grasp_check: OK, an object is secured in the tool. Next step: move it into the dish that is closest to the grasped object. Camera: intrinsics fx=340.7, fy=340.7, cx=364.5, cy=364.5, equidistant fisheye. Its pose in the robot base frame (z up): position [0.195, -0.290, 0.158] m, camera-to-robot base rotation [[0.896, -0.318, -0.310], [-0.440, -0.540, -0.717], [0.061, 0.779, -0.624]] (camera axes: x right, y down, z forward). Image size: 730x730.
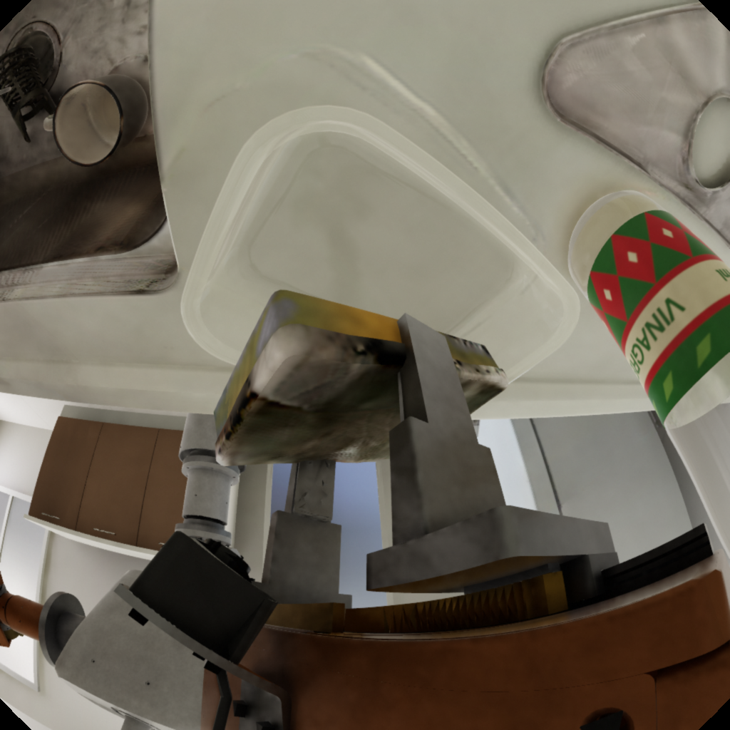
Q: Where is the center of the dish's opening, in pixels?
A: [398, 325]
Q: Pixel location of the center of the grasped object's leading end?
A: [356, 376]
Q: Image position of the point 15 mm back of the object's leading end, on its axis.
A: [368, 412]
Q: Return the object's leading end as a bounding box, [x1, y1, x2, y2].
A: [209, 280, 486, 420]
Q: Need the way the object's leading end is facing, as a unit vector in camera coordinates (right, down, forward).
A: [-0.29, -0.80, 0.52]
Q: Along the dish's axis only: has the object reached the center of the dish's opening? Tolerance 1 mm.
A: No
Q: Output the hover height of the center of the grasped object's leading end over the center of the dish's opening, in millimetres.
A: 33.0
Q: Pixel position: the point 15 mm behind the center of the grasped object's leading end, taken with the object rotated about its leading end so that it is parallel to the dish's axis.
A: [358, 411]
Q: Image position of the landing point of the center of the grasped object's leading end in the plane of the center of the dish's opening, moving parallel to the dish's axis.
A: [352, 314]
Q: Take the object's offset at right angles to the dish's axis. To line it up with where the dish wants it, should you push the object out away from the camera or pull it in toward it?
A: Push out
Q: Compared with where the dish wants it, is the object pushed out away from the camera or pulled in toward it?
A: Pulled in
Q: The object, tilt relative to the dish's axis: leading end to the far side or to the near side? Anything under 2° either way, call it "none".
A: Near side
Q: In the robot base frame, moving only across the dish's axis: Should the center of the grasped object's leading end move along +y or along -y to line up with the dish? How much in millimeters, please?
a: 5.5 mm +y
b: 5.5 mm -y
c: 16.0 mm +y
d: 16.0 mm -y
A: d
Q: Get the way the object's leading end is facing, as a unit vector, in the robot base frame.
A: [-0.16, 0.19, -0.97]
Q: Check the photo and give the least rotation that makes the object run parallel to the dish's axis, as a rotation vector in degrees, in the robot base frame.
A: [-11, -10, 0]
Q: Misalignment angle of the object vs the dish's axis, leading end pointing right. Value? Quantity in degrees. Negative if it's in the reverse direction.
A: -13
